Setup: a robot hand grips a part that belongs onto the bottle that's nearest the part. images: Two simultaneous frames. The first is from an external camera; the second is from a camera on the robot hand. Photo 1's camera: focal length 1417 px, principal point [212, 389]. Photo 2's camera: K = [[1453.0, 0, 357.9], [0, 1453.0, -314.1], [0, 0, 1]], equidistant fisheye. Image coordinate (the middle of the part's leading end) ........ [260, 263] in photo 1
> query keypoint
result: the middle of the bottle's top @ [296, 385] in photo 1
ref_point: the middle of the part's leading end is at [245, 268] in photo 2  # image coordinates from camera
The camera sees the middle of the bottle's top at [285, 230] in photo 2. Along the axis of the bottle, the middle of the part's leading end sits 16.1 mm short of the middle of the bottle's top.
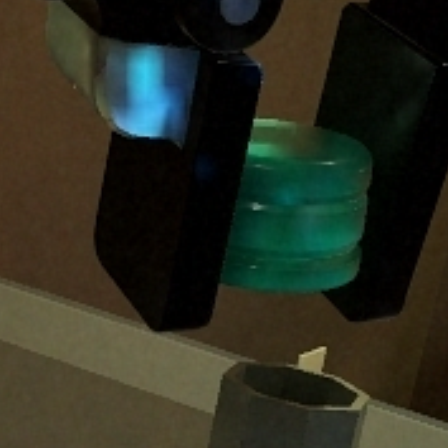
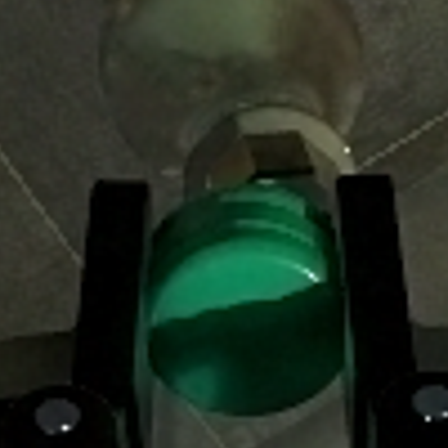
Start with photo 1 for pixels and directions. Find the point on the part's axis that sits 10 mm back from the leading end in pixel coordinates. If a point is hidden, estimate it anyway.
[270, 190]
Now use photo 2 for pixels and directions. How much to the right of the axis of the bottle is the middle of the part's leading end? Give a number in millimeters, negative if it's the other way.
-6.6
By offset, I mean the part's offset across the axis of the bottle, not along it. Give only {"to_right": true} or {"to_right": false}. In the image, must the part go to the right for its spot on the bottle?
{"to_right": true}
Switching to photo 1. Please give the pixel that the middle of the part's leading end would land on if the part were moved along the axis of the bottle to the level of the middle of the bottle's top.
[238, 376]
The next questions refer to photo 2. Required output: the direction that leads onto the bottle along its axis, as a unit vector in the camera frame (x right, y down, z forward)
[-0.19, -0.09, 0.98]
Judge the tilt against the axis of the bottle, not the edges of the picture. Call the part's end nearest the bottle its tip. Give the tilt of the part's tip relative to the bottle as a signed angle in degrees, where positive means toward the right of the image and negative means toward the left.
+6°
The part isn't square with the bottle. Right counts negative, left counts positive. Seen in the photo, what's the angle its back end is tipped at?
6°
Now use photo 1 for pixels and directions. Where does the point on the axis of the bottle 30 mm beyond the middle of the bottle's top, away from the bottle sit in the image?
[341, 170]
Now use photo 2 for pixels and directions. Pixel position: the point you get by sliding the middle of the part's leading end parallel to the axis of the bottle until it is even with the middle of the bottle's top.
[231, 215]
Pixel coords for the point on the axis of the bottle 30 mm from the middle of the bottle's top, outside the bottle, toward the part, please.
[322, 336]
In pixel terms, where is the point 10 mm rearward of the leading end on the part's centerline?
[247, 307]
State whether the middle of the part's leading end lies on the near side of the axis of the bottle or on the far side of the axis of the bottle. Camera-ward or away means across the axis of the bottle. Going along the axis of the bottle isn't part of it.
Near side
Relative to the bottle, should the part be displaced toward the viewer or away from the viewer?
Away from the viewer
